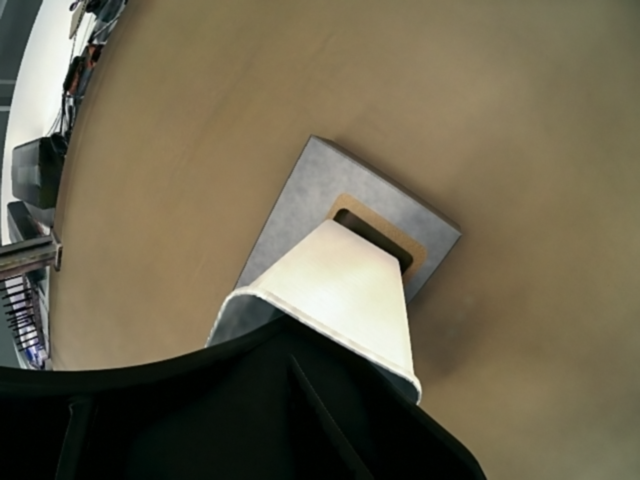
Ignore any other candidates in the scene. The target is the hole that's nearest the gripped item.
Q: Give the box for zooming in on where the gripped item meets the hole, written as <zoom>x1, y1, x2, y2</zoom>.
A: <zoom>210, 140, 470, 400</zoom>
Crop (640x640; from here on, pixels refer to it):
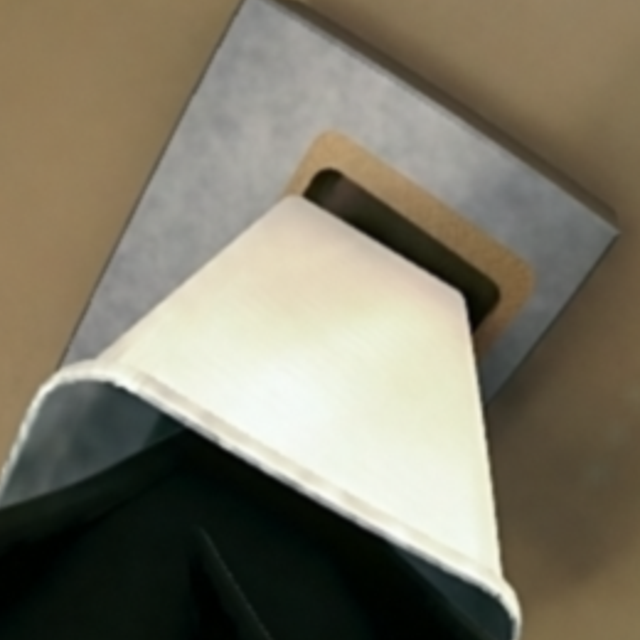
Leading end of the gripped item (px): (287, 389)
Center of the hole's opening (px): (313, 373)
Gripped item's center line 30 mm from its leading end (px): (255, 460)
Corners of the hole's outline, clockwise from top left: (323, 160), (508, 291), (304, 547), (159, 432)
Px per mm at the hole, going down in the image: 4.0
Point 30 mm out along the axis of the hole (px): (260, 423)
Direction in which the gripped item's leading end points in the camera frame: [0.22, -0.29, 0.93]
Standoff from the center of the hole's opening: 7.6 mm
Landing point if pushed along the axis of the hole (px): (299, 377)
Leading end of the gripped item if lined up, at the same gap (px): (301, 384)
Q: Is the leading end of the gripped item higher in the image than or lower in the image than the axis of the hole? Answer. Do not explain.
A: Lower
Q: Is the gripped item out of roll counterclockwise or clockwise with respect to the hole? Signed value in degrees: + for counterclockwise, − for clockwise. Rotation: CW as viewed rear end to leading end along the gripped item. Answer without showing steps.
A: 1
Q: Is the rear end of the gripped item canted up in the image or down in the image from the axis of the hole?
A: Down
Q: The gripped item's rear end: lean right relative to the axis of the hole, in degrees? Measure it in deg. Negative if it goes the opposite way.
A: 11
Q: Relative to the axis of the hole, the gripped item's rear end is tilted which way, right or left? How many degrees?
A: Right, 11°
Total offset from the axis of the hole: 3.9 mm
